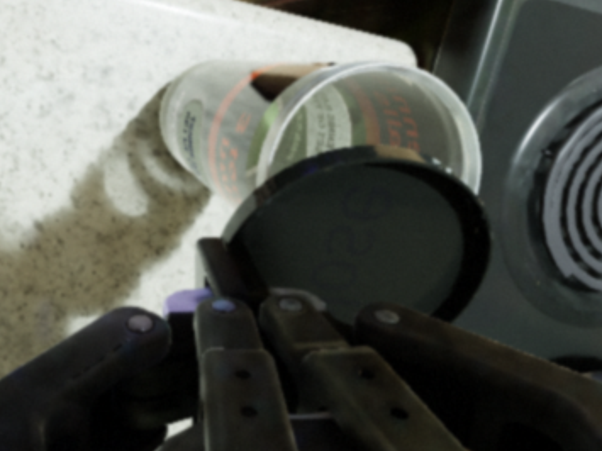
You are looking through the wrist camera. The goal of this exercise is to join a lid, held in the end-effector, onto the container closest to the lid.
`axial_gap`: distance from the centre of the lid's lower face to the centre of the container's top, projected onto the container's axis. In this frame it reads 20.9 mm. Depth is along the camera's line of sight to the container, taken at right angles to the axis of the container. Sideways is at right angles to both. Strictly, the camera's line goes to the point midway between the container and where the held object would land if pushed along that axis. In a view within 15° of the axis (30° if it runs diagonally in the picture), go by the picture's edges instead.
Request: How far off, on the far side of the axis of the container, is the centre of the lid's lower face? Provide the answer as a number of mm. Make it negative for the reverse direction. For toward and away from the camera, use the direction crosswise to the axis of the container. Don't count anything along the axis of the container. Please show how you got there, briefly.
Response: Leading end at (343, 259), container at (375, 180)
Gap along the axis ≈ 20.9 mm
Pushed straight on, it lands at (313, 238)
Its miss has a component of 25.6 px closer to the camera
Scale that way ≈ 2.79 px/mm
Offset = 25.6 / 2.79 = 9.2 mm
=> -9.2

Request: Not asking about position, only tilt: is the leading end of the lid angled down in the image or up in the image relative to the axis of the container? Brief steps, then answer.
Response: Leading end at (343, 259)
10 mm back along its center line: (355, 282)
If it were straight, that would be at (360, 272)
The difference has a component of 12.1 px down in the image
At about 3.62 px/mm, that's 12.1 / 3.62 = 3.3 mm
Its tail end leans asin(3.3 / 10) = 19° that way, so its leading end points up in the image
=> Up

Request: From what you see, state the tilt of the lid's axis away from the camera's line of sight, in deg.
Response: 44°

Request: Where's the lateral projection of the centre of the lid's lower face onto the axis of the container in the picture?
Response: (413, 195)
